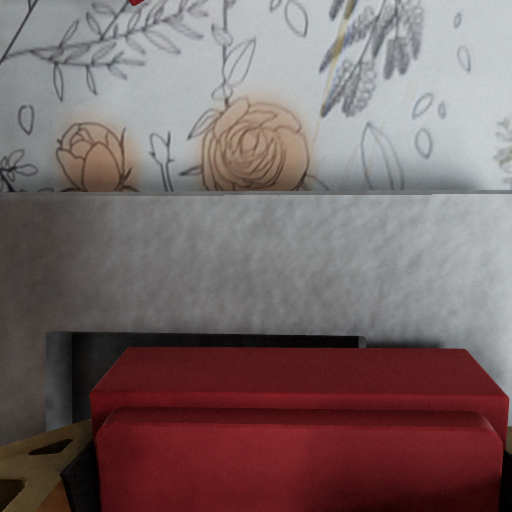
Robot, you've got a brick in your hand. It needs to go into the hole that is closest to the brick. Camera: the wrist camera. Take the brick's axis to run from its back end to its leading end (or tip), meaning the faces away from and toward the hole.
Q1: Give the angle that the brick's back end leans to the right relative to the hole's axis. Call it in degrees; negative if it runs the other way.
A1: 3

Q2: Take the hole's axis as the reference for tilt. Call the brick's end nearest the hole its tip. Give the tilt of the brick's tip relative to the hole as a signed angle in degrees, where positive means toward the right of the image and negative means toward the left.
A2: -3°

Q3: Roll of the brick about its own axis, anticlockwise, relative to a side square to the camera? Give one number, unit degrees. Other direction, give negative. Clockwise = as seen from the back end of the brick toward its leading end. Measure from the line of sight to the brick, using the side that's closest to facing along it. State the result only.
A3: 0

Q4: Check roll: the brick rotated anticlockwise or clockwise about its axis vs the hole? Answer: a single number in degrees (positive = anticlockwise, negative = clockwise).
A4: 1

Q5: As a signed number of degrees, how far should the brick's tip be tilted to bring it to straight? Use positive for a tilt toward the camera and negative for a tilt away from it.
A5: -9°
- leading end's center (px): (293, 425)
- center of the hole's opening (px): (202, 415)
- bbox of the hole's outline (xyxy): [45, 331, 366, 502]
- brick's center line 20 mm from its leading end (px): (294, 490)
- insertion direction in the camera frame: [0.08, -0.02, 1.00]
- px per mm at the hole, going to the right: 5.0
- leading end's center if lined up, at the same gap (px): (199, 420)
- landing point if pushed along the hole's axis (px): (293, 420)
